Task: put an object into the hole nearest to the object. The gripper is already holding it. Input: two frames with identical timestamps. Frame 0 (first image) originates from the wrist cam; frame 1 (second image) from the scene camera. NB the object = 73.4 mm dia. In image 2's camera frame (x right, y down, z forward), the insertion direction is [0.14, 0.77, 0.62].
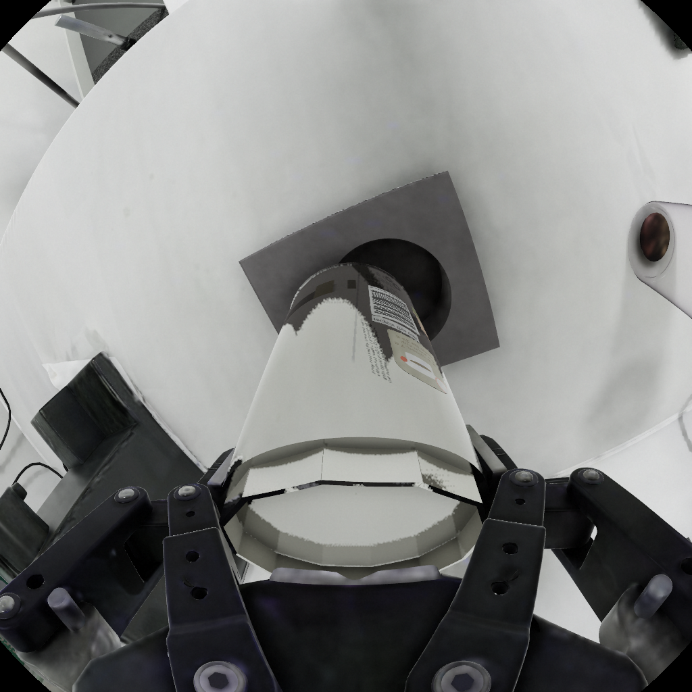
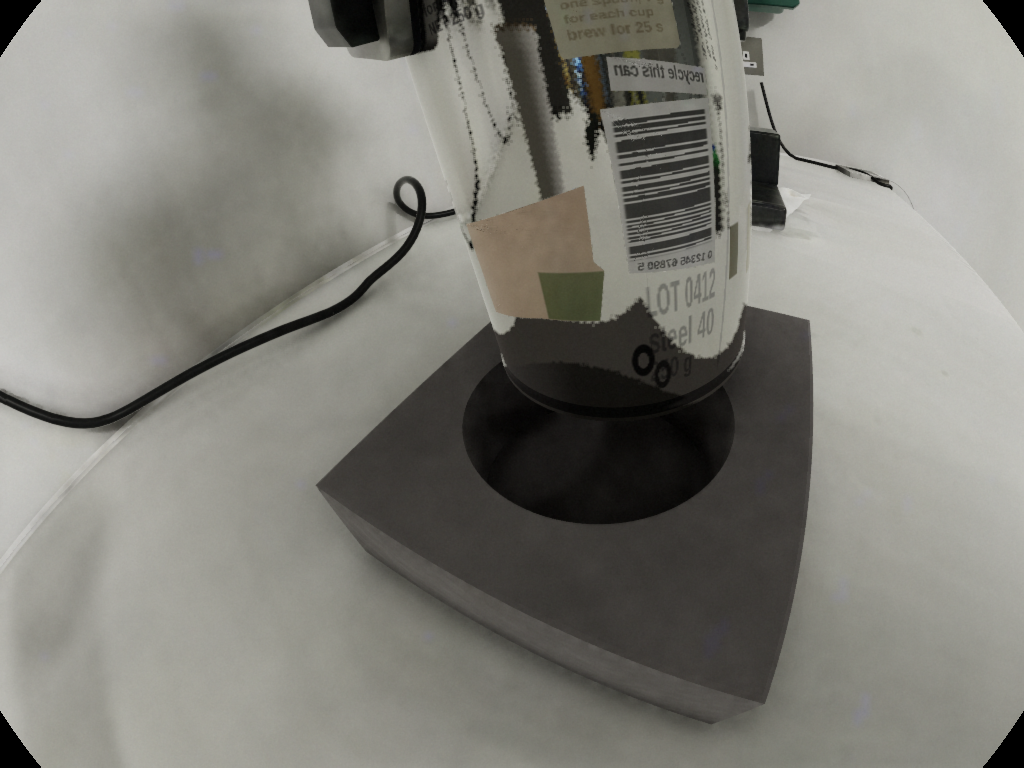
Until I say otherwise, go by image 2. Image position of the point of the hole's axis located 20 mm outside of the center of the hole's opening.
(597,343)
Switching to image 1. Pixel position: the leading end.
(351,324)
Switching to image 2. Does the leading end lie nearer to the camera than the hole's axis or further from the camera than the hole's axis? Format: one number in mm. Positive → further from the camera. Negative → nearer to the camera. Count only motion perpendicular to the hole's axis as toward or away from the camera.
23.5
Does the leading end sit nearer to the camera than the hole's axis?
no
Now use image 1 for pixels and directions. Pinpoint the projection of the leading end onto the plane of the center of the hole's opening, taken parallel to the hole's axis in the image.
(353,318)
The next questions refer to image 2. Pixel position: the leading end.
(621,330)
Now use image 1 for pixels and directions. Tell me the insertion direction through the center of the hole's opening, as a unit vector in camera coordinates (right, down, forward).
[0.11, -0.47, 0.88]
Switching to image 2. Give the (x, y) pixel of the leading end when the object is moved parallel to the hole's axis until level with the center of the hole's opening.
(621,354)
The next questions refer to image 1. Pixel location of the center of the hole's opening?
(389,301)
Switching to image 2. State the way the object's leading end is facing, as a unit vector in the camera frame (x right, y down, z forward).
[0.24, 0.74, 0.63]
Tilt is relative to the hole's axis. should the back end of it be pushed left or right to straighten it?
right
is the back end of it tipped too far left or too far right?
left
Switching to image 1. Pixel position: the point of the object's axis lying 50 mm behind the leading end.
(352,373)
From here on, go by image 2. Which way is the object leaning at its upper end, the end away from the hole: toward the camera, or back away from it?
Toward the camera
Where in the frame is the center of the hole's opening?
(598,405)
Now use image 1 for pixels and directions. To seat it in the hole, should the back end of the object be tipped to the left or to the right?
left
